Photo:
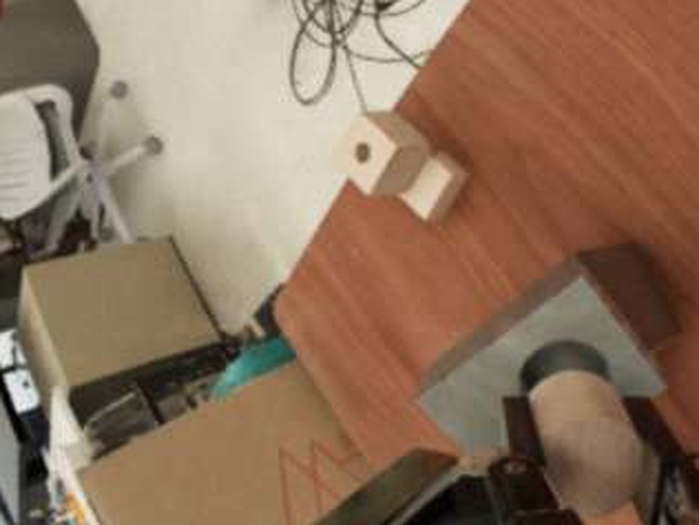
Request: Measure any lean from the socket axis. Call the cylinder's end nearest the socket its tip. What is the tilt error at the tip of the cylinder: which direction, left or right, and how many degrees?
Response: Left, 5°
